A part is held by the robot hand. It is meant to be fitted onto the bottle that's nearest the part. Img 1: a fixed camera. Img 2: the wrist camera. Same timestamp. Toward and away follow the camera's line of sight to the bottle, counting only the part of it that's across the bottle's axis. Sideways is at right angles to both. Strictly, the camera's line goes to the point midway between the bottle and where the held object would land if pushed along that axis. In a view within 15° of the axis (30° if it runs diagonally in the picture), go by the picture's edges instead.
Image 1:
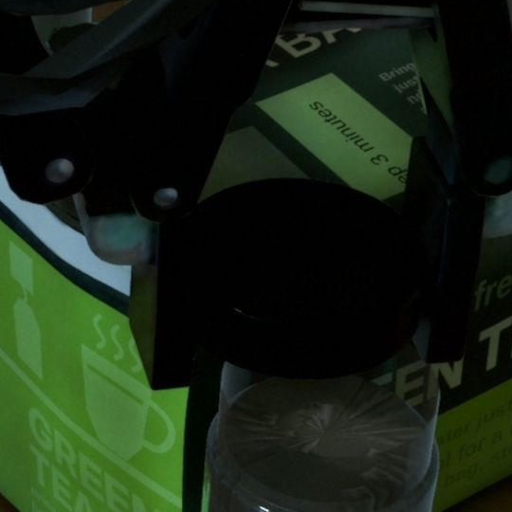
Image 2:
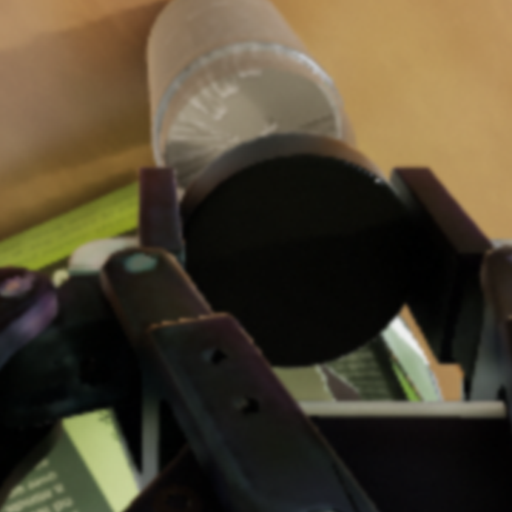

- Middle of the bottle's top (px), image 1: (325, 434)
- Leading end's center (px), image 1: (296, 301)
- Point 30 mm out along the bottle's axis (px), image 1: (340, 305)
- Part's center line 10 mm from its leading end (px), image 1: (300, 257)
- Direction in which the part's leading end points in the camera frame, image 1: [-0.10, 0.81, 0.58]
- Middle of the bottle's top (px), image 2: (251, 142)
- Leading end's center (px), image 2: (285, 238)
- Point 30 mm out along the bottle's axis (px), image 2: (273, 200)
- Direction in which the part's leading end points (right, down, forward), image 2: [0.01, -0.39, 0.92]
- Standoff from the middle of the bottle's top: 22.1 mm
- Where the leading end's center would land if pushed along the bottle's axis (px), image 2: (268, 192)
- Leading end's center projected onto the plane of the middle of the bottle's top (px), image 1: (286, 395)

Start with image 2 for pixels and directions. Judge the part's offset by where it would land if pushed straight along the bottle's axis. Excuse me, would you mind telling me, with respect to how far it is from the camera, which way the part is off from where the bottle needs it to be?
Too far from the camera

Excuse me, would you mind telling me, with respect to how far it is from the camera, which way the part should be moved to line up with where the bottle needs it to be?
Nearer the camera

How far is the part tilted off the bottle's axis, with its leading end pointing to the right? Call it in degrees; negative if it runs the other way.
0.2

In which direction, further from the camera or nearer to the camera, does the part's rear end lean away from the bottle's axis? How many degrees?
0.2° further
